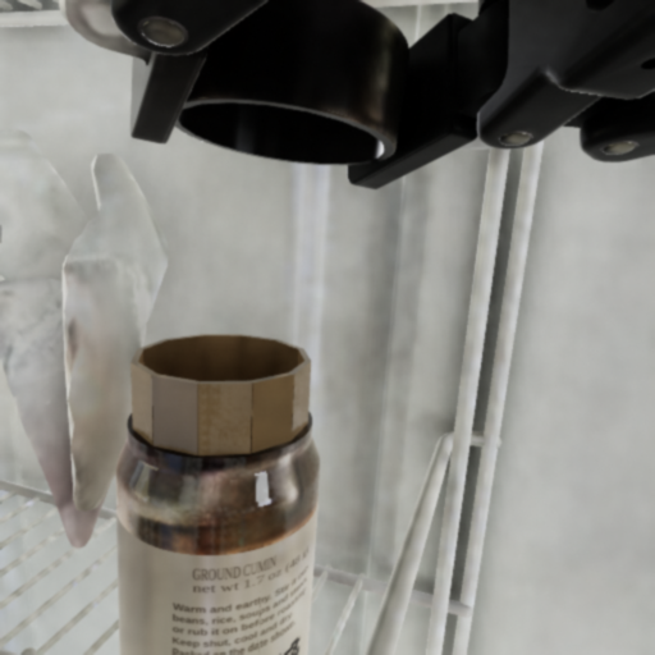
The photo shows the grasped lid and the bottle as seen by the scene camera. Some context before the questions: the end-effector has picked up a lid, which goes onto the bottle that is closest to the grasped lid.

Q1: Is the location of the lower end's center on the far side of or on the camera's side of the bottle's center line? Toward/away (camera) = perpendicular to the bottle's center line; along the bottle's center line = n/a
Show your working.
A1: Lower end at (282, 138), bottle at (223, 354)
Gap along the axis ≈ 45.7 mm
Pushed straight on, it lands at (274, 360)
Its miss has a component of 5.3 px towards the camera
Scale that way ≈ 1.36 px/mm
Offset = 5.3 / 1.36 = 3.9 mm
=> Camera's side

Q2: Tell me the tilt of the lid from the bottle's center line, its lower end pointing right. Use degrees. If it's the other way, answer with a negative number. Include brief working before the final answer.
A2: Lower end at (282, 138)
10 mm back along its center line: (289, 86)
If it were straight, that would be at (285, 83)
The difference has a component of 4.4 px right
At about 5.19 px/mm, that's 4.4 / 5.19 = 0.8 mm
Its back end leans asin(0.8 / 10) = 5° that way, so its lower end points left
=> -5

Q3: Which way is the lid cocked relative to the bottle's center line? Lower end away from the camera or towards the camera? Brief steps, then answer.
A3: Lower end at (282, 138)
10 mm back along its center line: (289, 86)
If it were straight, that would be at (285, 83)
The difference has a component of 1.4 px away from the camera
At about 1.06 px/mm, that's 1.4 / 1.06 = 1.3 mm
Its back end leans asin(1.3 / 10) = 7° that way, so its lower end points towards the camera
=> Towards
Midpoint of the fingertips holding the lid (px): (263, 126)
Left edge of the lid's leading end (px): (166, 119)
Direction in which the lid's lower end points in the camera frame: [-0.13, 0.99, 0.09]
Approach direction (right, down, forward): [-0.06, 0.97, 0.24]
